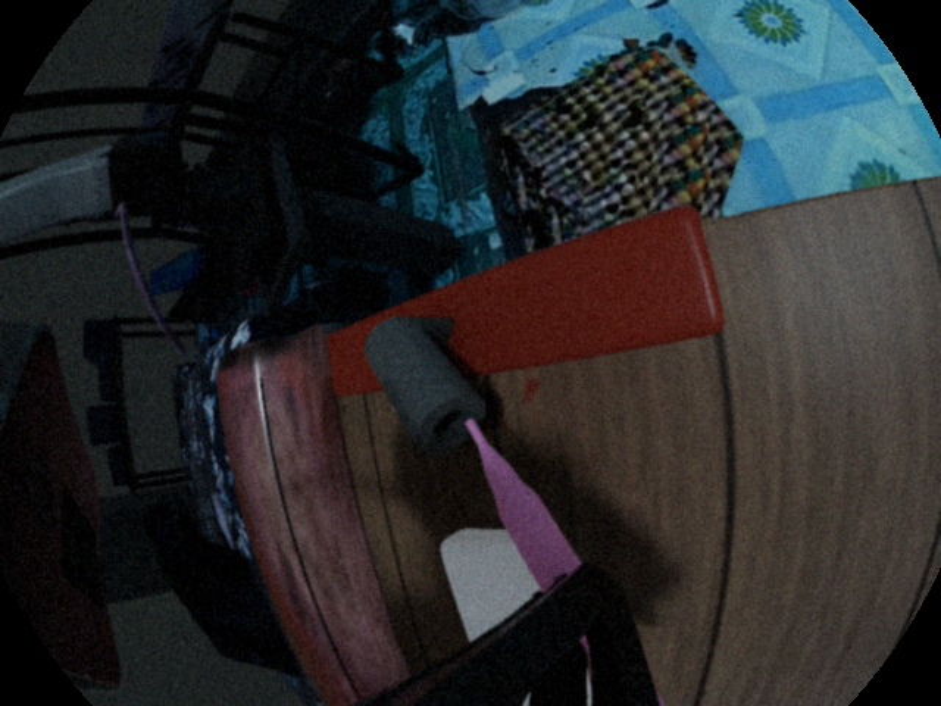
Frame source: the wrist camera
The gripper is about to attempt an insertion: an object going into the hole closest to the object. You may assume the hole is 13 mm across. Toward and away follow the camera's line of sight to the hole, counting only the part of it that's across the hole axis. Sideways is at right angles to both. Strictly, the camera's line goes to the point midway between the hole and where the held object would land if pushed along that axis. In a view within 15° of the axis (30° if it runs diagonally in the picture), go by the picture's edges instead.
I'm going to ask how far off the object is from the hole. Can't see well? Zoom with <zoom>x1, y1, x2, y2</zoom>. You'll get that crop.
<zoom>340, 340, 570, 570</zoom>
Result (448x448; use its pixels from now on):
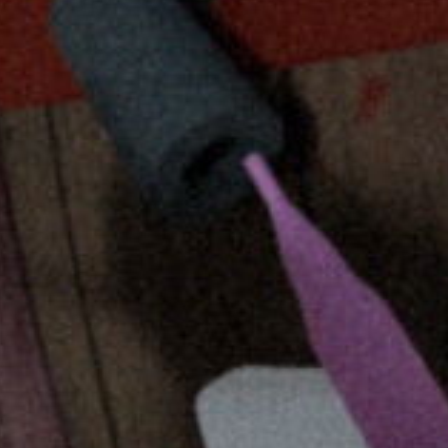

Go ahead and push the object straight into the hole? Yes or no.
No. Swing the object's rear end 7° right, pivoting on its leading end. Move the object 5.0 mm left and 2.4 mm away from the camera. Then guide it straight in.

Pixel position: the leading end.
[252, 159]

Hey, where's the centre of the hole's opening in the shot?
[217, 166]

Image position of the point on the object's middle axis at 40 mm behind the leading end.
[385, 387]

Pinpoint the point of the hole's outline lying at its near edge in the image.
[202, 147]

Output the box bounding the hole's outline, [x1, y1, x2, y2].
[181, 135, 253, 196]

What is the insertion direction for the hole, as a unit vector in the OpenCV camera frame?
[-0.52, -0.55, 0.66]

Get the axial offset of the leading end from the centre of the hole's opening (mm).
4.3 mm

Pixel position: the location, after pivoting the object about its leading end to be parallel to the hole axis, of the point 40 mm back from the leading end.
[417, 364]

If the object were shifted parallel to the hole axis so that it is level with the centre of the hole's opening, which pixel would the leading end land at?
[238, 141]
